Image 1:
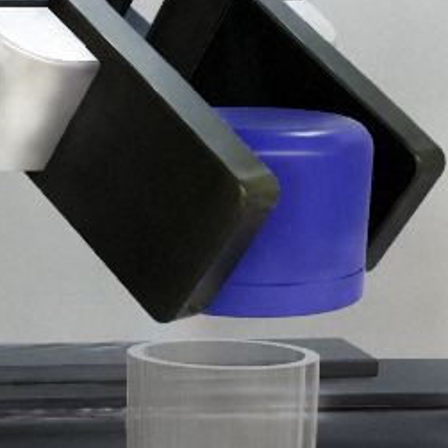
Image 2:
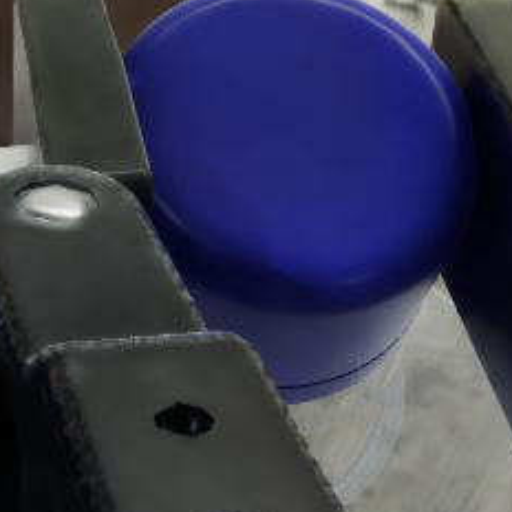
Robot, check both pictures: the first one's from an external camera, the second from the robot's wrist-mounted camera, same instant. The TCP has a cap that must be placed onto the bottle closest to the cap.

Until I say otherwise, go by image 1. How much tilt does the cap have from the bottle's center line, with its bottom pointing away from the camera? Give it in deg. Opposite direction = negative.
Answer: 7
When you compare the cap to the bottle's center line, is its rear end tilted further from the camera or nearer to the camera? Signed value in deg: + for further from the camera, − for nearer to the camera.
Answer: -7
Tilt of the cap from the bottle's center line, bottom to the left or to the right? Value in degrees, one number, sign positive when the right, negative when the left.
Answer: 0
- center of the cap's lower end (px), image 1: (247, 290)
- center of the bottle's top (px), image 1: (223, 352)
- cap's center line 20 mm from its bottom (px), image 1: (252, 135)
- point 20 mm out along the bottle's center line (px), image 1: (228, 199)
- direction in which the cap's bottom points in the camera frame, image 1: [-0.01, 0.95, 0.32]
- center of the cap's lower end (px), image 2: (251, 247)
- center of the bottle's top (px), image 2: (266, 304)
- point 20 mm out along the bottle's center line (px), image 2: (284, 217)
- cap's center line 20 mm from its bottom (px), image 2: (291, 135)
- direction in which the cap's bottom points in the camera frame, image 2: [-0.01, 0.55, 0.84]
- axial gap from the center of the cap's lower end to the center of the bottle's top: 8 mm
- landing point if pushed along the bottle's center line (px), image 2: (244, 282)
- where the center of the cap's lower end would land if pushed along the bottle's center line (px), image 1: (245, 353)
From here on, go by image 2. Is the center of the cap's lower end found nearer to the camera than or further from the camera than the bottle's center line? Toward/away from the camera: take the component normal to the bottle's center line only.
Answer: further
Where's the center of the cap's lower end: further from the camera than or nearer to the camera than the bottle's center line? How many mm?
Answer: further, 2 mm
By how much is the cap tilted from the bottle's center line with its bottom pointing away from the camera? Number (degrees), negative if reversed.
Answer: -5
